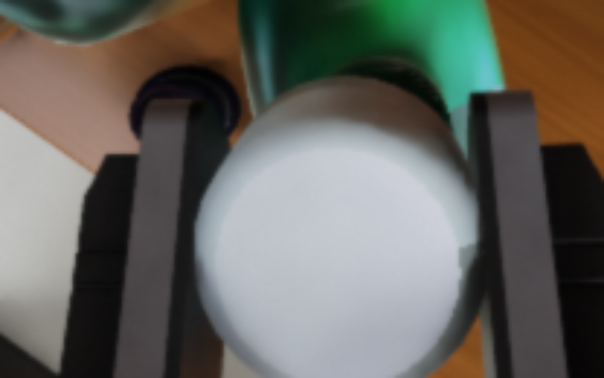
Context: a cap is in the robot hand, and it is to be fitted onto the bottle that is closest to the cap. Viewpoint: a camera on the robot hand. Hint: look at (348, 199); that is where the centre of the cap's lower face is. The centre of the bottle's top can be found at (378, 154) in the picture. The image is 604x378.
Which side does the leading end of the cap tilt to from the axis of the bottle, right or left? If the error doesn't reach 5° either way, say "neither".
neither
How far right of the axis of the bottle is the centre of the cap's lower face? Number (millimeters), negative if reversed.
-4
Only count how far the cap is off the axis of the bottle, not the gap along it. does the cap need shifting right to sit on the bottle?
yes
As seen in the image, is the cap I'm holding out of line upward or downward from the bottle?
downward
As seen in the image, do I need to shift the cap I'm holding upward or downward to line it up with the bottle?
upward
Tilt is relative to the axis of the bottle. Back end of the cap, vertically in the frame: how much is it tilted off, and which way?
3.7°, down
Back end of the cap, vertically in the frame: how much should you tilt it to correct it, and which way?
3.7°, up
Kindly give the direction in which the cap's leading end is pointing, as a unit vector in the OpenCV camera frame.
[0.11, -0.07, 0.99]
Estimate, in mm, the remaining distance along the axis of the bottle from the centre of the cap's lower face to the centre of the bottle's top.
Hard to tell when looking along the axis: roughly 4 to 20 mm. A look from the side would help.
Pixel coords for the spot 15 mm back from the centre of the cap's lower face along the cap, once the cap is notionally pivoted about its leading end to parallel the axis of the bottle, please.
(344, 231)
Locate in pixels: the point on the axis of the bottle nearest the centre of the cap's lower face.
(378, 180)
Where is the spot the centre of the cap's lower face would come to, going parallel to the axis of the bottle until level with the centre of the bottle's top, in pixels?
(351, 170)
